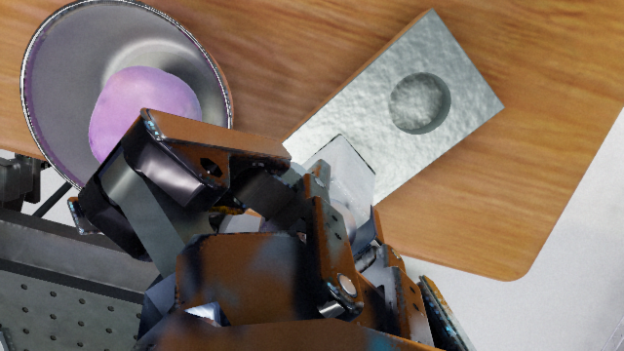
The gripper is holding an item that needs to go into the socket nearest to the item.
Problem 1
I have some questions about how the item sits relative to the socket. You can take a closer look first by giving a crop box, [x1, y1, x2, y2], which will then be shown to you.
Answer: [270, 70, 430, 230]
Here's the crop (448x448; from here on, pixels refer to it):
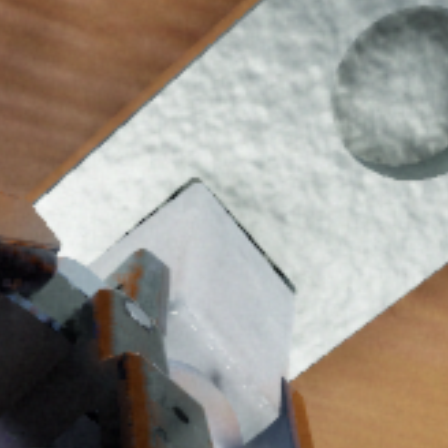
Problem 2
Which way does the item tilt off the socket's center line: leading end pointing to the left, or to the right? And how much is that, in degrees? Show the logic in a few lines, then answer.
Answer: Leading end at (187, 286)
30 mm back along its center line: (177, 342)
If it were straight, that would be at (189, 336)
The difference has a component of 12.3 px to the left
At about 5.22 px/mm, that's 12.3 / 5.22 = 2.4 mm
Its tail end leans asin(2.4 / 30) = 5° that way, so its leading end points to the right
Answer: right, 5°
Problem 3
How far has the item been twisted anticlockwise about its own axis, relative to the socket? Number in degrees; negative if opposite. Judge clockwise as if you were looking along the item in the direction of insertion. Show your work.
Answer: Across its leading end, its midline runs from (136, 226) to (235, 344)
Matched to the socket, that would run from (134, 228) to (237, 342)
So it's rolled about 2° clockwise
Answer: -2
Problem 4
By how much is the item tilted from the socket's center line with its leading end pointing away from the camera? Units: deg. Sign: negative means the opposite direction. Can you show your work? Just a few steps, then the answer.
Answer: If it were straight, the item would be seen about 19° from end-on
It's seen about 22° from end-on
Its tail end leans 22 - 19 = 3° further from the camera, so its leading end points nearer to the camera
Answer: -3
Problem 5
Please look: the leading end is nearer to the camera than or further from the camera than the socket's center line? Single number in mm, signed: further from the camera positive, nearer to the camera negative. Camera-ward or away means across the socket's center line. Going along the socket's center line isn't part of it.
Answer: -0.8
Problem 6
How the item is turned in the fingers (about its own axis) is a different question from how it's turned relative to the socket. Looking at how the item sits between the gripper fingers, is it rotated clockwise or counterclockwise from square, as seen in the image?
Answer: Clockwise
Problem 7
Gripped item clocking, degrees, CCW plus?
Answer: -7°
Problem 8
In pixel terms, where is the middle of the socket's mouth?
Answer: (187, 284)
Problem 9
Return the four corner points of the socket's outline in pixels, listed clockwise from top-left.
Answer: (74, 277), (196, 173), (300, 292), (178, 387)
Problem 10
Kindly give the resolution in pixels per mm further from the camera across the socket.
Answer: 4.2
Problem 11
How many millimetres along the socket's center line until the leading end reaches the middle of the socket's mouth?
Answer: 3.5 mm
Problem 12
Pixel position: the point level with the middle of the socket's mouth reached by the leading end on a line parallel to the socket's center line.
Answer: (186, 281)
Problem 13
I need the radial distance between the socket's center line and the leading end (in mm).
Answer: 0.8 mm
